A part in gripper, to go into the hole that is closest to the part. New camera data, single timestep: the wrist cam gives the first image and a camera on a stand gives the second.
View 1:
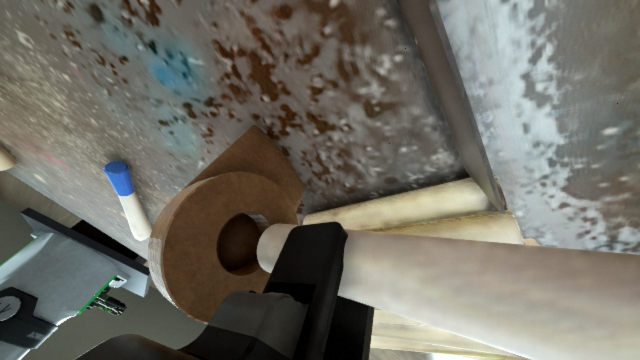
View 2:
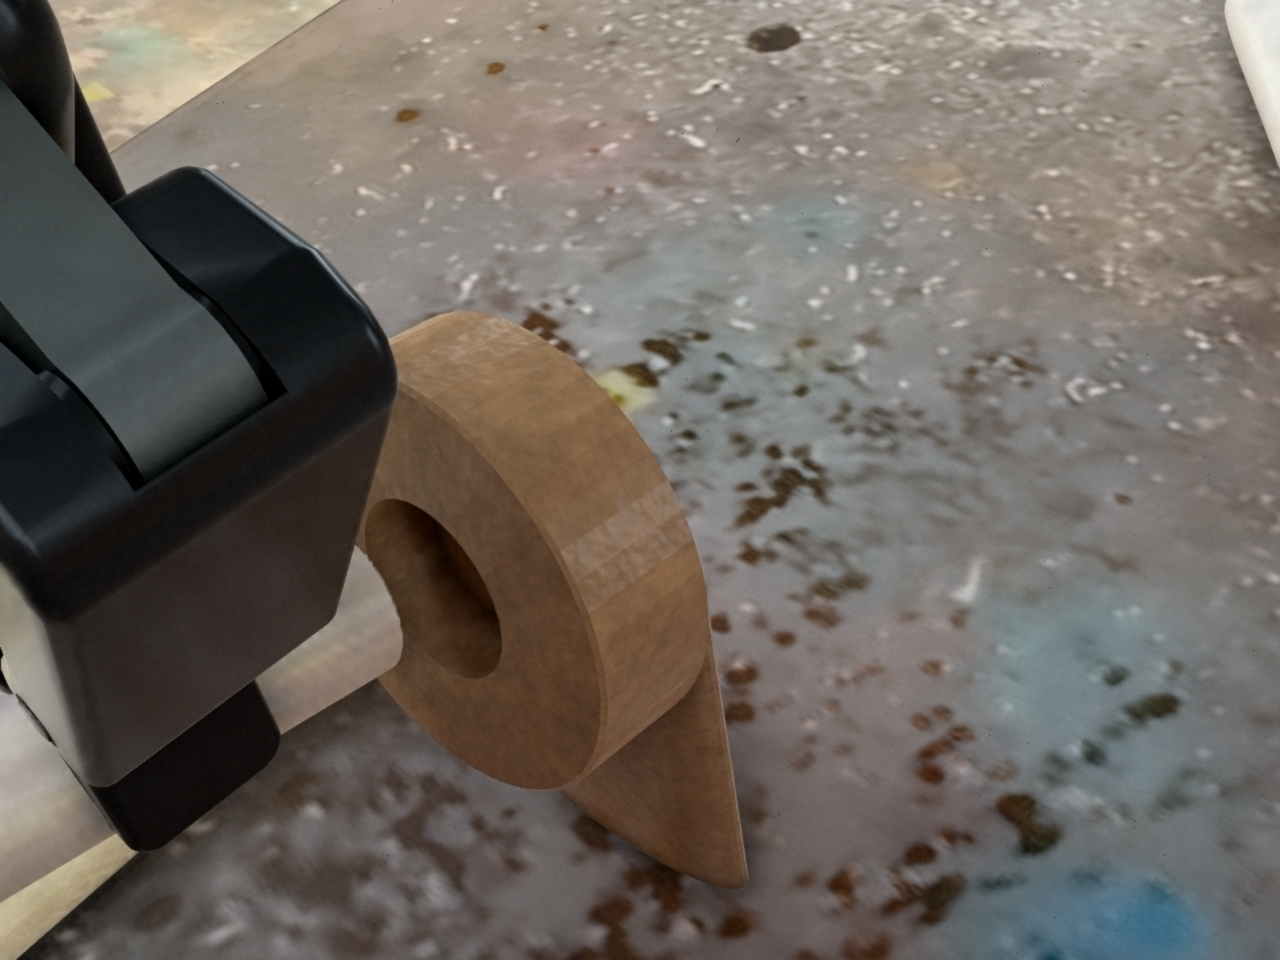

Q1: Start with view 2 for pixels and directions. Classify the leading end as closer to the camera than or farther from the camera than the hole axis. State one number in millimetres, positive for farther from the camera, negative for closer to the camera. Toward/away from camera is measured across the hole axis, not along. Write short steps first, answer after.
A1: View 2: leading end at (354, 596), hole at (431, 590)
View 1: leading end at (276, 247), hole at (247, 242)
Let g be the gap along the axis, d the offset away from view 2's camera, and s the offset downward in view 2
s ≈ -4.8 mm
In view 2 it looks 9.1 mm out along the axis: 0.89 g + 0.45 d + 0.01 s = 9.1
In view 1 it looks 13.3 mm out along the axis: 0.51 g + 0.81 d - 0.29 s = 13.3
Solving: g = 4.2 mm, d = 12.1 mm
Answer: 12.1
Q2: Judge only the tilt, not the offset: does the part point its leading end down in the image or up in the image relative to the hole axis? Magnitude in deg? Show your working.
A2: Leading end at (354, 596)
30 mm back along its center line: (160, 704)
If it were straight, that would be at (166, 713)
The difference has a component of 11.1 px up in the image
At about 7.96 px/mm, that's 11.1 / 7.96 = 1.4 mm
Its back end leans asin(1.4 / 30) = 3° that way, so its leading end points down in the image
Answer: 3° down
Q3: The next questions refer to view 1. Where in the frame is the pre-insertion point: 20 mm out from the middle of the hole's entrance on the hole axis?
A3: (275, 246)
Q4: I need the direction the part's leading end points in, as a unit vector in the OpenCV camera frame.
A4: [-0.76, 0.07, 0.65]
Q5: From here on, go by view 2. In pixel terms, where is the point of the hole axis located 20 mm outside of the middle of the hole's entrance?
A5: (309, 668)
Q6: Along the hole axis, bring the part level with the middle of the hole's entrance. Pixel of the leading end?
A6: (378, 581)
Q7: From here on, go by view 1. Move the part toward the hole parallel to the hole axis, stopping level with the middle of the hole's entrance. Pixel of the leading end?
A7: (271, 246)
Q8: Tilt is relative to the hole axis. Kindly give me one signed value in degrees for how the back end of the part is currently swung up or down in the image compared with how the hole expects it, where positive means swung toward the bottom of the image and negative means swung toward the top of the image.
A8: +2°
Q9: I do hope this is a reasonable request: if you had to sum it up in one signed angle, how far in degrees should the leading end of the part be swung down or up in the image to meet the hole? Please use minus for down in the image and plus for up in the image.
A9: -2°
